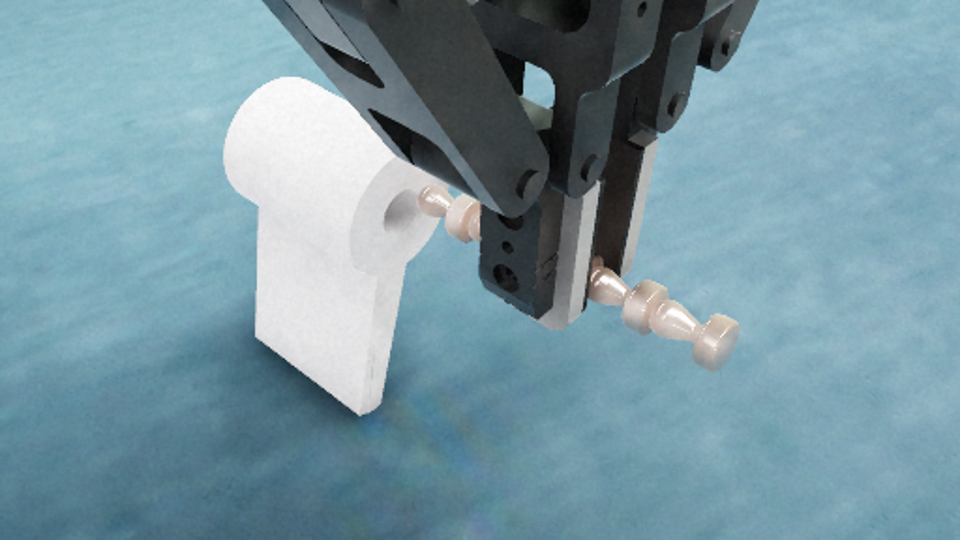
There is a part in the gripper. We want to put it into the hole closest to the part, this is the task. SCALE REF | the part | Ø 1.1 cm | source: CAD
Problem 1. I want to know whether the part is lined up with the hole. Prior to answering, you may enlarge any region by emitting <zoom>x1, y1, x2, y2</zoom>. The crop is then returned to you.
<zoom>320, 90, 510, 280</zoom>
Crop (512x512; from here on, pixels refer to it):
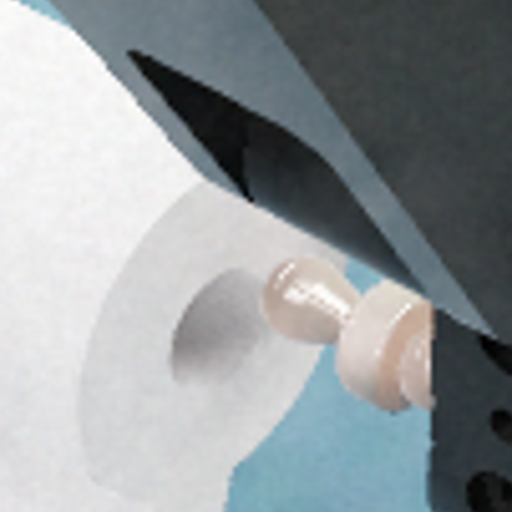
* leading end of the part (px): [280, 287]
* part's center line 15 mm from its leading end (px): [409, 352]
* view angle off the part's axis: 54°
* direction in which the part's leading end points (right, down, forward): [-0.76, -0.41, 0.51]
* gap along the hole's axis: 1 mm
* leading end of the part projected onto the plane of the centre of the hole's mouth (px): [270, 281]
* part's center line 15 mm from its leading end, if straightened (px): [409, 360]
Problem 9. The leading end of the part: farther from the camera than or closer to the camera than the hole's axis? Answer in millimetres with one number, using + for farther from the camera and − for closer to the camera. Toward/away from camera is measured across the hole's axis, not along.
3
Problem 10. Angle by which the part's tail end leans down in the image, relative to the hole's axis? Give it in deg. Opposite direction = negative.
-2
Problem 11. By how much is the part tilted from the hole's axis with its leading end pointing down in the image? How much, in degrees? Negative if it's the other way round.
2
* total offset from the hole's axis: 7 mm
